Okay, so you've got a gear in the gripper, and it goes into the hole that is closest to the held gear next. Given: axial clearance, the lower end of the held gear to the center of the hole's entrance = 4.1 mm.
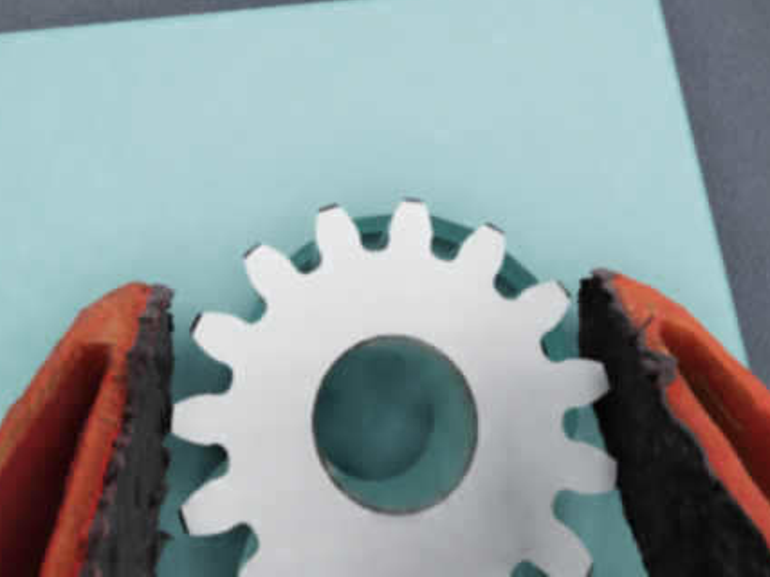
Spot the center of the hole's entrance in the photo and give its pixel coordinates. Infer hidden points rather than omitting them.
(405, 382)
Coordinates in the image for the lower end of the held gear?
(372, 412)
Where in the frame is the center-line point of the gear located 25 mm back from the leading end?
(394, 421)
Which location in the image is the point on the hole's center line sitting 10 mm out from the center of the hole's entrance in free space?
(410, 383)
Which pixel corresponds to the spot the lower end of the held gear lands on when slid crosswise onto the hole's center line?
(407, 382)
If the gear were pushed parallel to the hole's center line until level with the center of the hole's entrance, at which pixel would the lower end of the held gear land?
(371, 411)
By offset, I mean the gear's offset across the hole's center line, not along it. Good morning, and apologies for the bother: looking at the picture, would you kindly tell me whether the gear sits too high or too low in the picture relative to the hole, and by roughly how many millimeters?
Too low, by 3 mm
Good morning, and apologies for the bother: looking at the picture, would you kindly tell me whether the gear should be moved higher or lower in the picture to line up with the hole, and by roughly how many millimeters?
Higher, by 3 mm
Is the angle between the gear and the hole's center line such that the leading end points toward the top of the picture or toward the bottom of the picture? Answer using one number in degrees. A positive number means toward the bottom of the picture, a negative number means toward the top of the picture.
+1
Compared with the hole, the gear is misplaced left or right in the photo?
Left
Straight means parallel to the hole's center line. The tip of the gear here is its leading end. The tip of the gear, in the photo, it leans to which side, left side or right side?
left
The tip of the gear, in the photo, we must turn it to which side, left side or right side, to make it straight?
right
